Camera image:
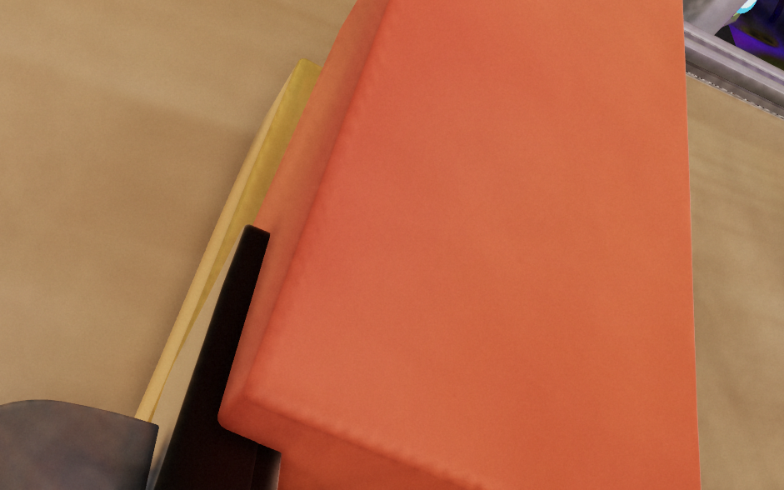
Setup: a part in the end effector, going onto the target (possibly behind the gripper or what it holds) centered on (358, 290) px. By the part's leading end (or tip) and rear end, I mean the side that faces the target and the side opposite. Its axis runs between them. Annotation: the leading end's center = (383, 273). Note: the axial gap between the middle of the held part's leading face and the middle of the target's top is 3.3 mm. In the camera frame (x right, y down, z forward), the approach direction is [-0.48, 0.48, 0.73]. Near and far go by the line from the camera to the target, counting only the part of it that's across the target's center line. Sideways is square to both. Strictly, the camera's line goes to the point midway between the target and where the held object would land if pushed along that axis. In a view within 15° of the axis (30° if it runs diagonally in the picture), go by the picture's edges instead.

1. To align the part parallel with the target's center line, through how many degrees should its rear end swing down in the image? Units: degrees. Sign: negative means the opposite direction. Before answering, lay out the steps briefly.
Leading end at (383, 273)
30 mm back along its center line: (510, 145)
If it were straight, that would be at (514, 148)
The difference has a component of 4.7 px up in the image
At about 9.68 px/mm, that's 4.7 / 9.68 = 0.5 mm
Its rear end leans asin(0.5 / 30) = 1° that way, so its leading end points down in the image
Answer: 1
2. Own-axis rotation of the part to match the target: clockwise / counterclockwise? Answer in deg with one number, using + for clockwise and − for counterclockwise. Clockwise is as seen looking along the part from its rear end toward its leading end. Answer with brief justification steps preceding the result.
Across its leading end, its midline runs from (257, 211) to (499, 329)
Matched to the target, that would run from (255, 216) to (499, 324)
So it's rolled about 2° clockwise
Answer: -2
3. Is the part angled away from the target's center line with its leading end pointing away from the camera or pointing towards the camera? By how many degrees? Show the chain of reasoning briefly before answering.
Leading end at (383, 273)
30 mm back along its center line: (510, 145)
If it were straight, that would be at (514, 148)
The difference has a component of 1.6 px towards the camera
At about 6.0 px/mm, that's 1.6 / 6.0 = 0.3 mm
Its rear end leans asin(0.3 / 30) = 1° that way, so its leading end points away from the camera
Answer: 1° away
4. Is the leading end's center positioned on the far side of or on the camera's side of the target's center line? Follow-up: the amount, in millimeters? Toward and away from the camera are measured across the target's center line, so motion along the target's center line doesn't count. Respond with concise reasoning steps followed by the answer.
Leading end at (383, 273), target at (358, 290)
Gap along the axis ≈ 3.3 mm
Pushed straight on, it lands at (373, 283)
Its miss has a component of 15.1 px away from the camera
Scale that way ≈ 5.96 px/mm
Offset = 15.1 / 5.96 = 2.5 mm
Answer: 2.5 mm to the far side
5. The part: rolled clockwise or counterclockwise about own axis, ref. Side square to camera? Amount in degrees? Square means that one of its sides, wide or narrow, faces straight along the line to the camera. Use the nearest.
24° counterclockwise
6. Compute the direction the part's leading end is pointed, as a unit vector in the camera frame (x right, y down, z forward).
[-0.47, 0.49, 0.74]
